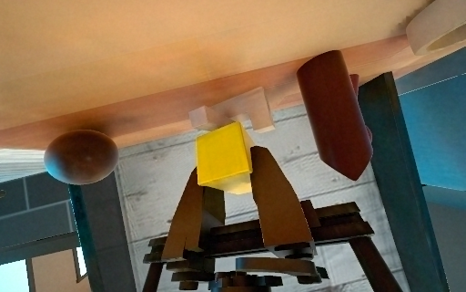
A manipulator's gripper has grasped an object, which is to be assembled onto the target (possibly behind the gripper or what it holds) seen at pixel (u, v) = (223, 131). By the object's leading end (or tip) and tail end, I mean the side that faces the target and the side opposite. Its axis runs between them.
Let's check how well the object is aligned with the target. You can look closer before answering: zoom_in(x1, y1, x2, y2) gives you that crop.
zoom_in(180, 90, 300, 210)
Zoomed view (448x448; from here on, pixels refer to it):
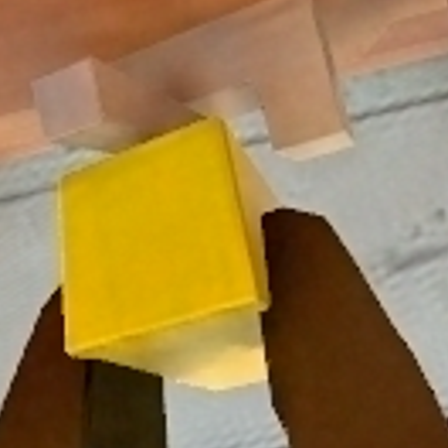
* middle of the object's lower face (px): x=204, y=213
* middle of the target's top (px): x=163, y=154
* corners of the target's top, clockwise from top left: x=42, y=145, x=107, y=122, x=231, y=160, x=192, y=172
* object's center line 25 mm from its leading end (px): x=226, y=335
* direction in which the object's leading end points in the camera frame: [-0.15, -0.88, 0.45]
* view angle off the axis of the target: 79.6°
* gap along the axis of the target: 13.5 mm
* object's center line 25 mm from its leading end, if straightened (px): x=234, y=335
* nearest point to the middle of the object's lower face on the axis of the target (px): x=178, y=219
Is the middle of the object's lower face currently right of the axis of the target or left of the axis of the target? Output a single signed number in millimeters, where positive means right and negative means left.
5.4
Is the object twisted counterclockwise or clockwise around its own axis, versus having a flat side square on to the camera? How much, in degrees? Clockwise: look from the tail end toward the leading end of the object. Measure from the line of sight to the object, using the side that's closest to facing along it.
counterclockwise, 17.9°
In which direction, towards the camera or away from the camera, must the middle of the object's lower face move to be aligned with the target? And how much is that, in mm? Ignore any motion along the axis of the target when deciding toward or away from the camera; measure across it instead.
Unclear from this view: somewhere between 7.0 mm towards and 9.0 mm away. I'd look again from closer, or from another side.
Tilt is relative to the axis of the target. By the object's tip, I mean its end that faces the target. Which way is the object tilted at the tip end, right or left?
Right
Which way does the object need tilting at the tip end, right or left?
Left
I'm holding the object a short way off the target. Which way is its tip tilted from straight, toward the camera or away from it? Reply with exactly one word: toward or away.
away
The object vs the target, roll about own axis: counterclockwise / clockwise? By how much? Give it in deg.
clockwise, 0.1°
